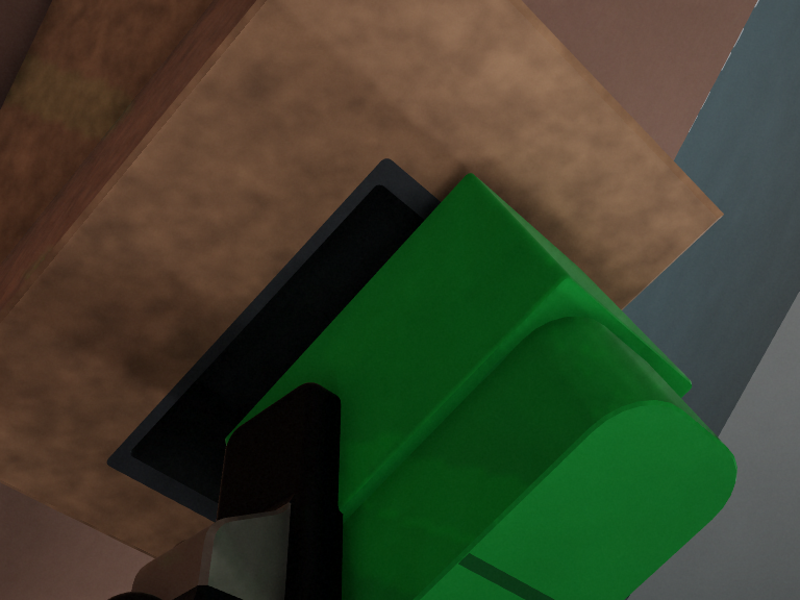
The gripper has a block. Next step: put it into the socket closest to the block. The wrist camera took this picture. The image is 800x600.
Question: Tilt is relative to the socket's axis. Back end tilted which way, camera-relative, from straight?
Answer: Away from the camera.

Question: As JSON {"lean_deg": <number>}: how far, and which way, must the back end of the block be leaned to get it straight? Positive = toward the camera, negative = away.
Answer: {"lean_deg": 2}

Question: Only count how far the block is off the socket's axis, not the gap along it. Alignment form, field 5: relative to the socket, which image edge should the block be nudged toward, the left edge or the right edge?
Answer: Left edge

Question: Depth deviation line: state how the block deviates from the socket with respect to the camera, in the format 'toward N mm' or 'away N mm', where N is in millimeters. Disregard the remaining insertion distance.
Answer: toward 3 mm

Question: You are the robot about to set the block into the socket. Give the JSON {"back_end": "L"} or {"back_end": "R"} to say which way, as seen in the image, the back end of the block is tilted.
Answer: {"back_end": "R"}
